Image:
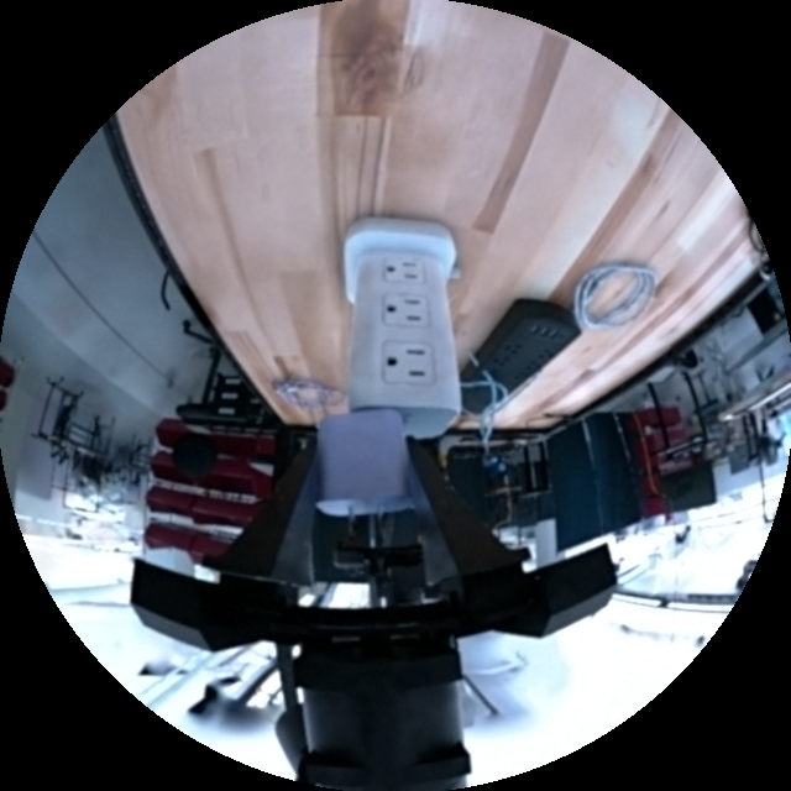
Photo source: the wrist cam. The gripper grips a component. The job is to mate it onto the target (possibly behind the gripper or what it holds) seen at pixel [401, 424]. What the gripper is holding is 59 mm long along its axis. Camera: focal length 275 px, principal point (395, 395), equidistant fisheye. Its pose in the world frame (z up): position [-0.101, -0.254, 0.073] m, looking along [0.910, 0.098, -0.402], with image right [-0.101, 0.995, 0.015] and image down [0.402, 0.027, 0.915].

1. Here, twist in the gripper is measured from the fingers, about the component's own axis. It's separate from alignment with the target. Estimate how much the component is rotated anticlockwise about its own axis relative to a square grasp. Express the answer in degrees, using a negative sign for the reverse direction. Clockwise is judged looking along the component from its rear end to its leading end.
+7
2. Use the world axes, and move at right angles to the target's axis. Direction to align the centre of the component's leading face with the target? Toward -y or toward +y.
+y
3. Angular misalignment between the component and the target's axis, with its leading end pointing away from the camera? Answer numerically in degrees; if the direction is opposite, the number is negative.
+14
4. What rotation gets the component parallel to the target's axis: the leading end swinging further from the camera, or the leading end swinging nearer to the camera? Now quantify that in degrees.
14° nearer
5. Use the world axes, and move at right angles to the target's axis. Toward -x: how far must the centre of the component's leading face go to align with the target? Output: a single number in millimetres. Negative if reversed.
-14.8
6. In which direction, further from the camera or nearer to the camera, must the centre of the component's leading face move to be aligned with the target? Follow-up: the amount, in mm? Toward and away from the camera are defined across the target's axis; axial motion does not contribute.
Unclear from this view: probably between 8.0 mm further and 18.0 mm further. A closer look or another angle would help.
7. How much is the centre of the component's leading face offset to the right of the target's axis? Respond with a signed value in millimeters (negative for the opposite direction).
-21.9
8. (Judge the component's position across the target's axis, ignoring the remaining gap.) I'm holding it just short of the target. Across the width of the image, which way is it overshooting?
To the left.
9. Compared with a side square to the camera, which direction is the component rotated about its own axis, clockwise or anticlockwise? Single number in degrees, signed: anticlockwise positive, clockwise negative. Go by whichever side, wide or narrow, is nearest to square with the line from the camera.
+8
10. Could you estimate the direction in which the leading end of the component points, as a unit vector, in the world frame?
[0.24, -0.06, -0.97]
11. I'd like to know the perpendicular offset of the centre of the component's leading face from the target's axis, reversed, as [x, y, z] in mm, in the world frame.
[14.8, 22.8, 0.0]
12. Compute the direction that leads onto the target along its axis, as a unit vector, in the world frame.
[0.00, 0.00, -1.00]
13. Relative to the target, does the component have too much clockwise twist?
No.
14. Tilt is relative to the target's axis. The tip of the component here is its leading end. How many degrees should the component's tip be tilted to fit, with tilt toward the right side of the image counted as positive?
4°
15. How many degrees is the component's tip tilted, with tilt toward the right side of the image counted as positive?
-4°
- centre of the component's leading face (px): (361, 425)
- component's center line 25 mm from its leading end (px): (363, 470)
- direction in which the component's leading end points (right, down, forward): [-0.10, -0.79, 0.61]
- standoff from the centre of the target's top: 6.0 mm
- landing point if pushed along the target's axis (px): (361, 415)
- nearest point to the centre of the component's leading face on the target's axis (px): (401, 434)
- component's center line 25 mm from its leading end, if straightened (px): (360, 473)
